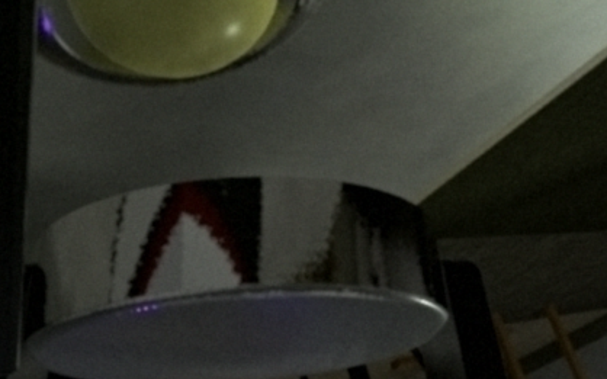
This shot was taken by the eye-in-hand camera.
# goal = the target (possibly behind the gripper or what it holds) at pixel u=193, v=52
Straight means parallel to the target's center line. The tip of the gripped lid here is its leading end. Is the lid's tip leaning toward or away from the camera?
It's leaning toward the camera.
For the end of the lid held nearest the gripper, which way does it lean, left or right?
left
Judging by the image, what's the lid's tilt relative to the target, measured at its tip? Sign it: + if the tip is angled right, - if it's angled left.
11°
